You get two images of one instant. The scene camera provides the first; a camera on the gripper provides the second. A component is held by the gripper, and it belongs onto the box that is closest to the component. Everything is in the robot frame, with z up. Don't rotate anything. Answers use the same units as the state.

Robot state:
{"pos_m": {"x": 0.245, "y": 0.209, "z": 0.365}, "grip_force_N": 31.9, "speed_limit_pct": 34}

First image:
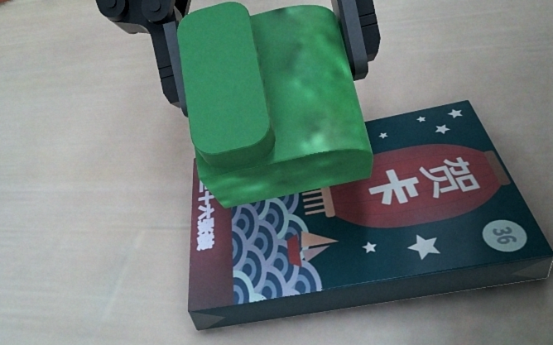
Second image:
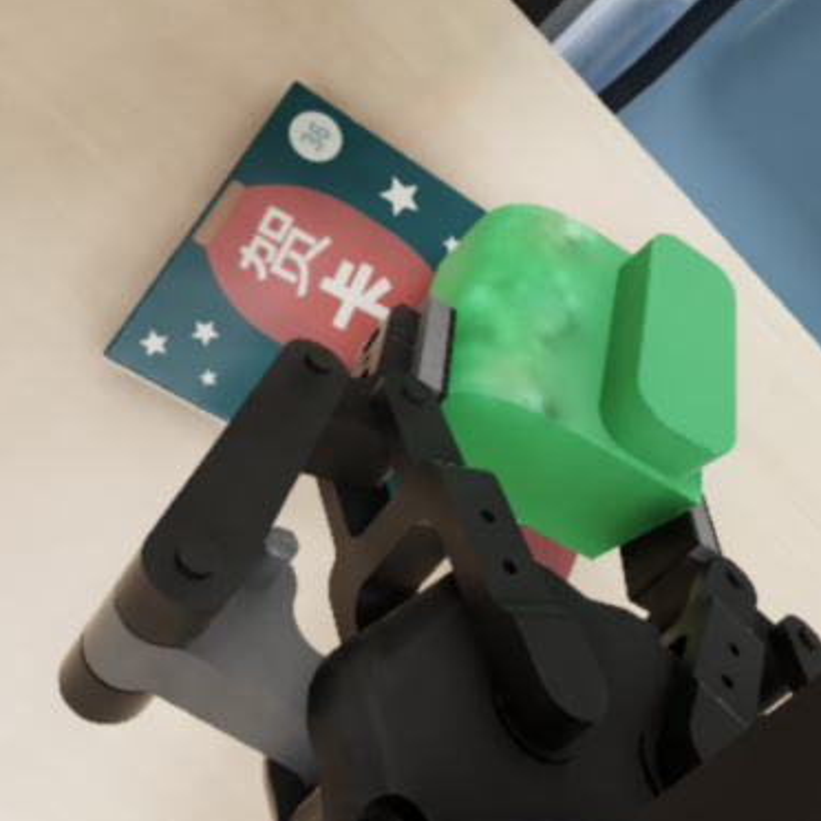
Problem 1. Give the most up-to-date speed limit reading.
34%
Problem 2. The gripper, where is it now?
{"x": 0.245, "y": 0.209, "z": 0.365}
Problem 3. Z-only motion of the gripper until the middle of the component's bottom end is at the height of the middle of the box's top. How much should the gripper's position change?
{"x": 0.000, "y": 0.000, "z": -0.036}
